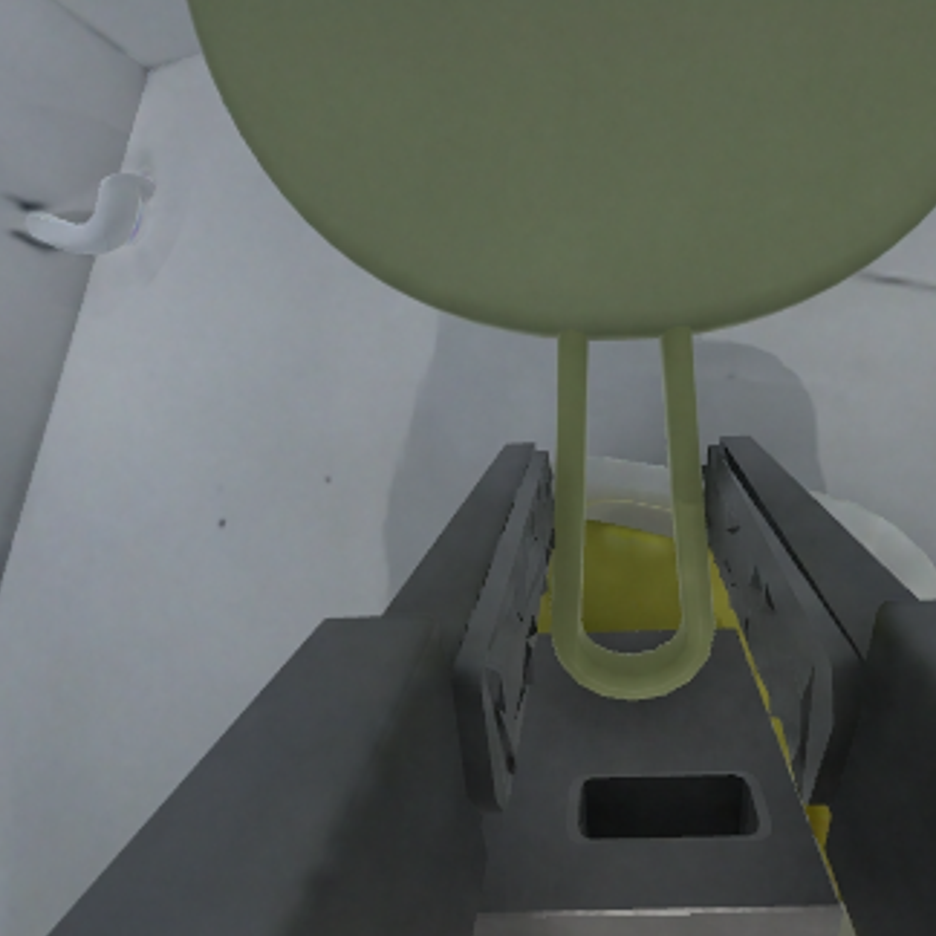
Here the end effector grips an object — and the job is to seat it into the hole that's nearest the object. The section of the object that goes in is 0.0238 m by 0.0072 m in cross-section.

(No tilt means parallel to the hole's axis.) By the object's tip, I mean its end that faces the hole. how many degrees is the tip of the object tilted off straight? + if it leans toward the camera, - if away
+14°
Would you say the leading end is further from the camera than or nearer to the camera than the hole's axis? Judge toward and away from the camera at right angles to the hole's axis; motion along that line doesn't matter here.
further
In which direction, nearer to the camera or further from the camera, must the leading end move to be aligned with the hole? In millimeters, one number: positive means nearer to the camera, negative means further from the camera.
8
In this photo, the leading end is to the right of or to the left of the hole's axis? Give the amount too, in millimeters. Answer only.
4 mm left
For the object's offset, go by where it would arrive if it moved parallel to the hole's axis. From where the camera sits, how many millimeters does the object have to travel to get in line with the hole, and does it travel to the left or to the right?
4 mm, to the right
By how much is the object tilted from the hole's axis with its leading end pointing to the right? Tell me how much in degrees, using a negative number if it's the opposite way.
1
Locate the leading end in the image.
[633, 689]
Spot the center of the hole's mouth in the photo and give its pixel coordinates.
[666, 805]
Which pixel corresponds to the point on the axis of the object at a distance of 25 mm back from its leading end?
[628, 525]
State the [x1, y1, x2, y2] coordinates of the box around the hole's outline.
[576, 774, 763, 839]
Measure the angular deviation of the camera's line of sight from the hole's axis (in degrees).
33
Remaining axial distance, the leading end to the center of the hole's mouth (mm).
12 mm
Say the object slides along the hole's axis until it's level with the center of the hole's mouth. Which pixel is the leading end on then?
[635, 747]
